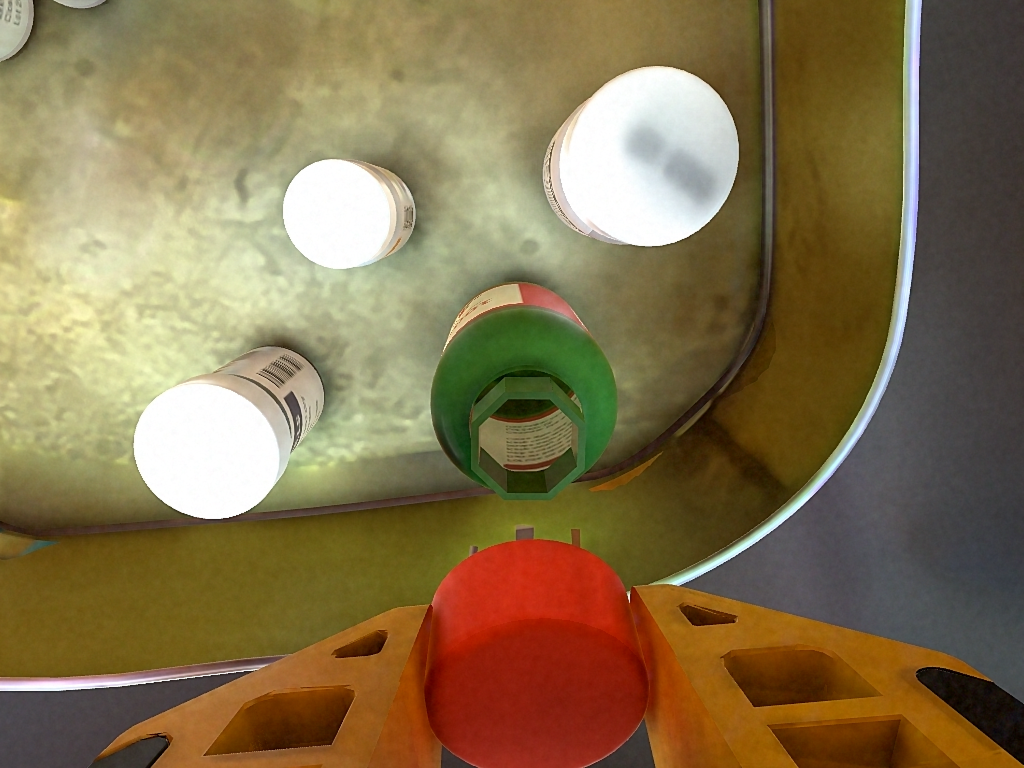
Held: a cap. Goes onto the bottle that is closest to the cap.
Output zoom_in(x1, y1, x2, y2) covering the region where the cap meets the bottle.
zoom_in(310, 198, 880, 768)
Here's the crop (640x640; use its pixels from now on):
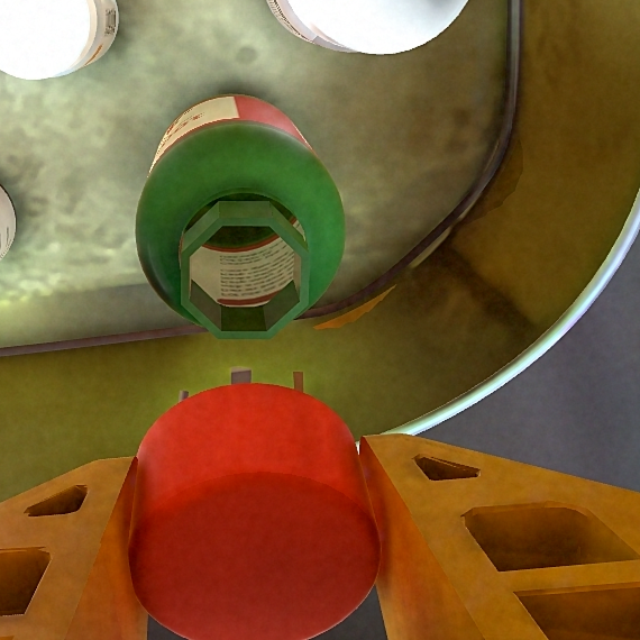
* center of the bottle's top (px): (244, 280)
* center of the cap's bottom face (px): (246, 469)
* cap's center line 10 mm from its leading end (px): (252, 536)
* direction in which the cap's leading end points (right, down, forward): [-0.04, -0.44, 0.90]
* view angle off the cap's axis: 45°
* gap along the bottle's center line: 33.8 mm
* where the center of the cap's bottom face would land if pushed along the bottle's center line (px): (237, 351)
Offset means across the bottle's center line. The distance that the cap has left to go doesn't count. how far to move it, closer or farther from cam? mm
closer, 12.3 mm
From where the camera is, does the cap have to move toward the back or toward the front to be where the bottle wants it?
front
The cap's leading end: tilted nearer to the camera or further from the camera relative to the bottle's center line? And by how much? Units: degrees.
nearer, 12°
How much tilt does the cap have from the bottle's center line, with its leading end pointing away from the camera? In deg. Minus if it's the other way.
-12
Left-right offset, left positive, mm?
2.2 mm
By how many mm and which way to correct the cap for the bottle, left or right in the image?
2.2 mm right
